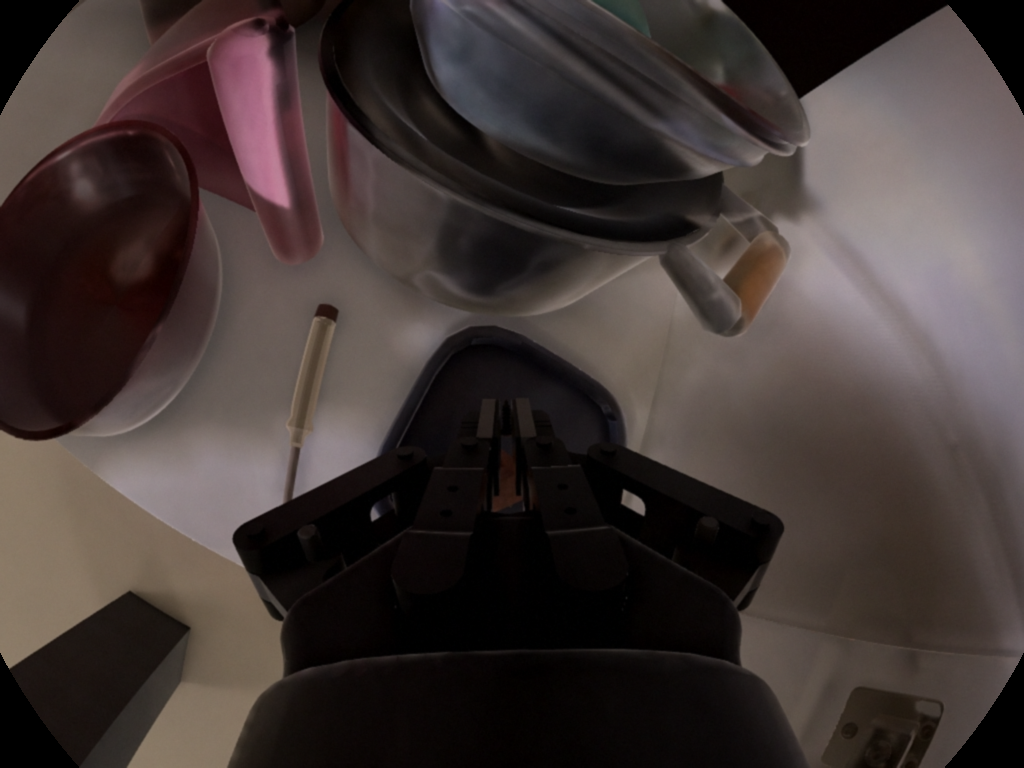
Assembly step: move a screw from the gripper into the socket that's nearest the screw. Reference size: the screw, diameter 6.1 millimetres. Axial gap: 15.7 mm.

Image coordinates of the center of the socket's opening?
[499, 462]
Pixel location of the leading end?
[506, 435]
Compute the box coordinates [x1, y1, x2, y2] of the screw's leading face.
[499, 432, 514, 437]
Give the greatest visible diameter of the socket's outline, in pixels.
16 px
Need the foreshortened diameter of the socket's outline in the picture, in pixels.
9 px
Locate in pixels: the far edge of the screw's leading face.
[506, 432]
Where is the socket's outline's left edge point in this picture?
[491, 462]
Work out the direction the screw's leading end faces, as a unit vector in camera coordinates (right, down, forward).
[0.01, 0.99, 0.15]
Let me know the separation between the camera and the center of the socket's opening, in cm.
17.3 cm
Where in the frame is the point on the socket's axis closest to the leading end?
[498, 431]
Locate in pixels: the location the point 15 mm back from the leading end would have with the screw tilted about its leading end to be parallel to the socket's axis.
[506, 401]
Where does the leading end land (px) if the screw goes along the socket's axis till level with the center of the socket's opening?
[506, 466]
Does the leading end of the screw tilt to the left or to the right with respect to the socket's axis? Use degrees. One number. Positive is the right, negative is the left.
1
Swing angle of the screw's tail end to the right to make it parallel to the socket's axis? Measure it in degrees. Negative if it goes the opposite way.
1
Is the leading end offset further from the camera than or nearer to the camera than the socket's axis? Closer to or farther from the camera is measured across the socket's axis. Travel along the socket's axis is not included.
Nearer
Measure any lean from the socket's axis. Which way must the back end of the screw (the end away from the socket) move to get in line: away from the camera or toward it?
Toward it
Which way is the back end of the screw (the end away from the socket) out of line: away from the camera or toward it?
Away from the camera
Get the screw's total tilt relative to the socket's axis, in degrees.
15 degrees
